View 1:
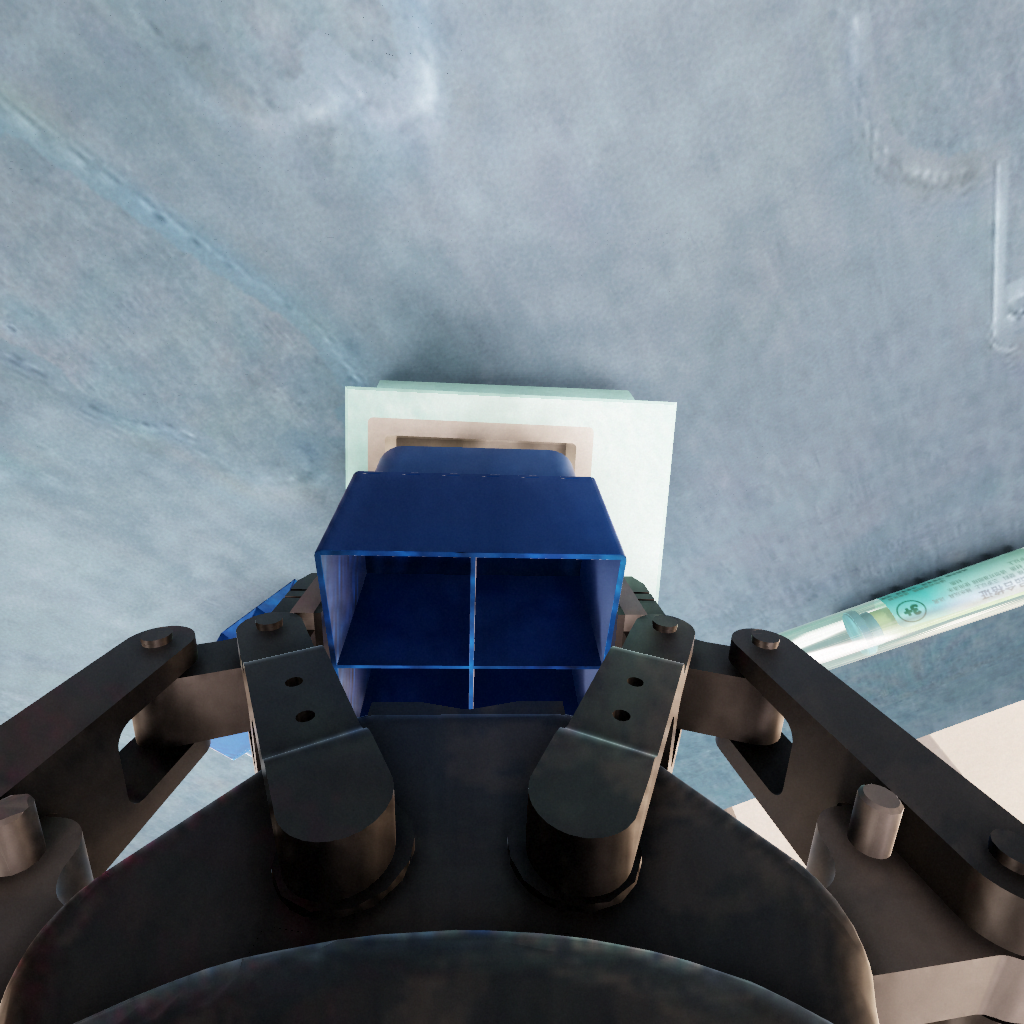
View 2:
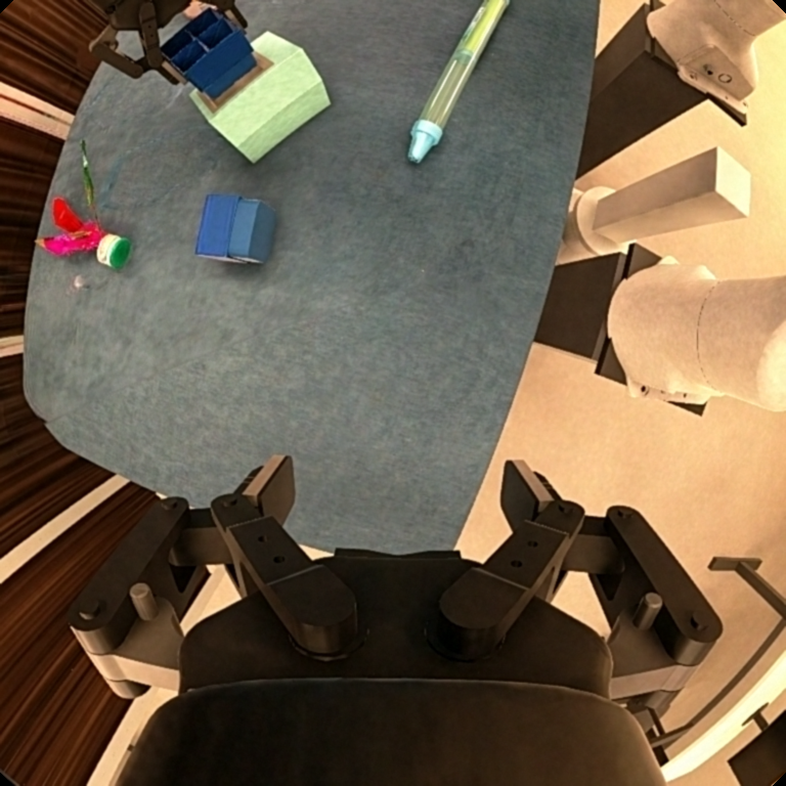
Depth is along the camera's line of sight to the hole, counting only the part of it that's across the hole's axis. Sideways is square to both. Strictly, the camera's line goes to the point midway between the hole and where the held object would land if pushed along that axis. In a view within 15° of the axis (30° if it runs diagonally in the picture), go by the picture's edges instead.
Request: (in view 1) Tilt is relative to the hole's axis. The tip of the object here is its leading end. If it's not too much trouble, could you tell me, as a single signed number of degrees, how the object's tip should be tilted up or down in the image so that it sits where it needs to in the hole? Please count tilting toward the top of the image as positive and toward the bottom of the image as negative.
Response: -20°

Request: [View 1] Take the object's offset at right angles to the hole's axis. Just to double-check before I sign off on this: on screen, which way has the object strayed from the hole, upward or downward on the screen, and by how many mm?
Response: Upward, 3 mm
